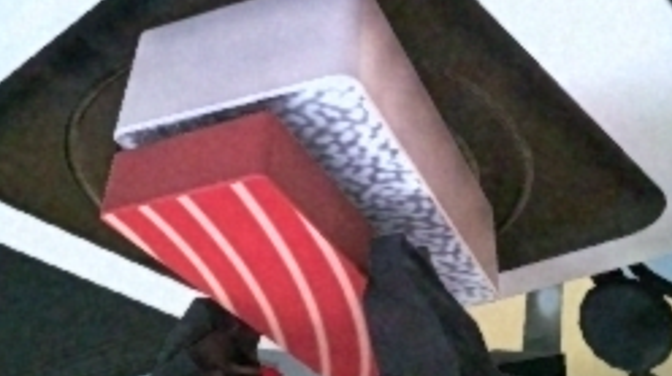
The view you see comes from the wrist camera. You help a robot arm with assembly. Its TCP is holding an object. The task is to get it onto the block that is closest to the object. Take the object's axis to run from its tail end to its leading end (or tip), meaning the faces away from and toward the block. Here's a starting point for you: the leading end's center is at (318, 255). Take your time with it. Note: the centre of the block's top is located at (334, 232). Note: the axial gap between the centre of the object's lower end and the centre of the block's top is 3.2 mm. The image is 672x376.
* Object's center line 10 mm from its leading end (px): (315, 312)
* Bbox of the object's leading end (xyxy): [111, 105, 464, 345]
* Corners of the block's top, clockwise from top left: (103, 136), (351, 69), (505, 303), (324, 326)
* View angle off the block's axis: 61°
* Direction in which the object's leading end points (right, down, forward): [0.05, -0.81, 0.59]
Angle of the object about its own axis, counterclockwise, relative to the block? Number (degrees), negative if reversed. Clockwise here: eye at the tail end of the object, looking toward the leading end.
+1
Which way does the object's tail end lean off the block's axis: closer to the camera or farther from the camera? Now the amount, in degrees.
1° closer
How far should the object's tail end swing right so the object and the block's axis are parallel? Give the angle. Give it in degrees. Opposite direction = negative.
-1
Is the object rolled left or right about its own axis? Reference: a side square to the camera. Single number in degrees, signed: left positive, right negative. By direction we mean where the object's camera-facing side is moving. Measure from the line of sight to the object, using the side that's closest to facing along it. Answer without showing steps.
+28
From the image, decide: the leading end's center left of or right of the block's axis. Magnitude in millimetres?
2.4 mm left
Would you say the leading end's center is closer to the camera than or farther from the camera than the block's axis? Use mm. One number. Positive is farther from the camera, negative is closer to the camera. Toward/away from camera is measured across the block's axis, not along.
+2.4
